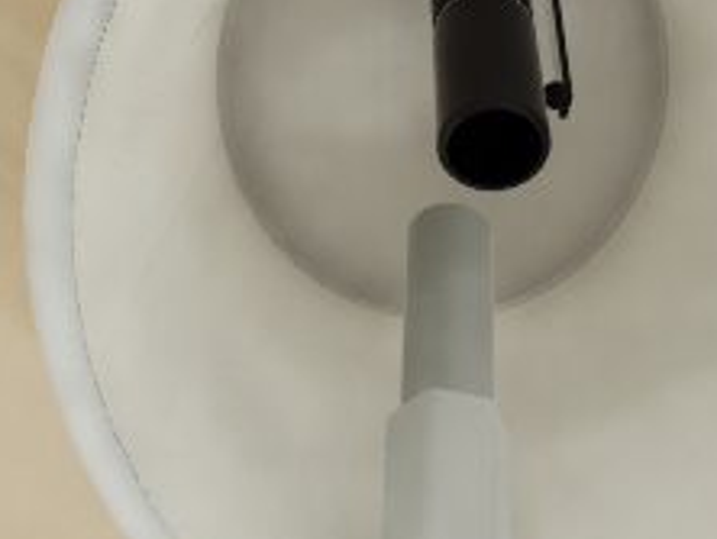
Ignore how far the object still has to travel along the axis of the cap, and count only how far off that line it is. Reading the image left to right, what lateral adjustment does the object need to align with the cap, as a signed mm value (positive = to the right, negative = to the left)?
+5.4 mm
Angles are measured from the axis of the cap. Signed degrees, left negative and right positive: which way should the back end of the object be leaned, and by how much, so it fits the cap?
+2.9°
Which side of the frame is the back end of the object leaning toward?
Left
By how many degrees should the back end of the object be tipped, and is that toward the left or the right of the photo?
2.9°, toward the right.
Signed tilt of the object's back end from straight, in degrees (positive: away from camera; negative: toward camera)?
-4.1°
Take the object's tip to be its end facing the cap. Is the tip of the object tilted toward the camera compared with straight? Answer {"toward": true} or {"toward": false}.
{"toward": false}
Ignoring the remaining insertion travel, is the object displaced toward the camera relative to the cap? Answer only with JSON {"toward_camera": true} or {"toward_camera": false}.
{"toward_camera": false}
